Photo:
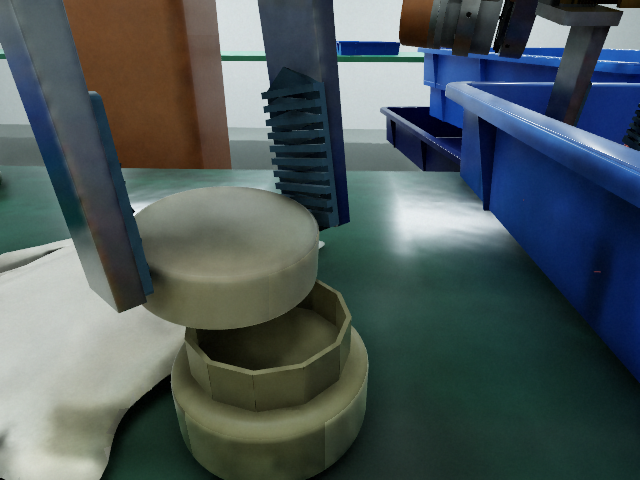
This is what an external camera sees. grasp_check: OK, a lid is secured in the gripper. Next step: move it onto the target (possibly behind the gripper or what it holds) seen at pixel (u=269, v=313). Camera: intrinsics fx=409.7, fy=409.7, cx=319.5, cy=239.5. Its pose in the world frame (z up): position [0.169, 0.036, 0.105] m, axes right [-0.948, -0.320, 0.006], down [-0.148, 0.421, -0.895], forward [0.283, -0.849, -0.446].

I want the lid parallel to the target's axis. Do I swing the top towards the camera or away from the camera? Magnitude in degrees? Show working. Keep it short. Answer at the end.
If it were straight, the lid would be seen about 60° from end-on
It's seen about 55° from end-on
Its top leans 60 - 55 = 5° towards the camera, so its lower end points away from the camera
Answer: away, 5°

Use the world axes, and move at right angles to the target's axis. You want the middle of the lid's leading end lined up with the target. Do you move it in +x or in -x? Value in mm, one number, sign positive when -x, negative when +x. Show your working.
Move right ≈ 10.4 mm, along [-0.86, -0.50, 0.00]
Move away from the camera ≈ -12.2 mm, along [0.50, -0.86, 0.00]
x: 10.4 × -0.86 + -12.2 × 0.5 = -15.0 mm
Answer: 15.0

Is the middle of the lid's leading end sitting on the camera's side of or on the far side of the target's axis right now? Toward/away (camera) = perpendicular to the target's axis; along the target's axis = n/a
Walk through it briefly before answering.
Lower end at (228, 269), target at (269, 313)
Gap along the axis ≈ 8.7 mm
Pushed straight on, it lands at (230, 293)
Its miss has a component of 24.0 px away from the camera
Scale that way ≈ 1.97 px/mm
Offset = 24.0 / 1.97 = 12.2 mm
Answer: far side

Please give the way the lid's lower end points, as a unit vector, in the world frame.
[0.09, -0.05, -0.99]

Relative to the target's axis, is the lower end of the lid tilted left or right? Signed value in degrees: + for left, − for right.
3

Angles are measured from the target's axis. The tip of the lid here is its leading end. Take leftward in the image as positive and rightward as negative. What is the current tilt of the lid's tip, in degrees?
3°

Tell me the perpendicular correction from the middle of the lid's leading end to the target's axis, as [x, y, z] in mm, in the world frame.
[-15.1, 5.3, 0.0]

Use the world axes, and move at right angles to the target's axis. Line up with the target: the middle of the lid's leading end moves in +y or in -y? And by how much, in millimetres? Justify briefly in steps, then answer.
Move right ≈ 10.4 mm, along [-0.86, -0.50, 0.00]
Move away from the camera ≈ -12.2 mm, along [0.50, -0.86, 0.00]
y: 10.4 × -0.5 + -12.2 × -0.86 = 5.3 mm
Answer: +y, 5.3 mm

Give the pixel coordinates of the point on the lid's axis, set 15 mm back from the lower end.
(225, 224)

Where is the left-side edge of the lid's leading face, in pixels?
(132, 274)

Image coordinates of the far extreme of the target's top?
(262, 272)

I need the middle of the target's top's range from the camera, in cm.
11.8 cm

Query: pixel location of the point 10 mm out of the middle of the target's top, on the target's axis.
(267, 283)

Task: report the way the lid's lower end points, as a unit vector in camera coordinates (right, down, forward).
[-0.07, 0.86, 0.51]

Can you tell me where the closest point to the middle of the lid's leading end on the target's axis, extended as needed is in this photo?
(267, 287)
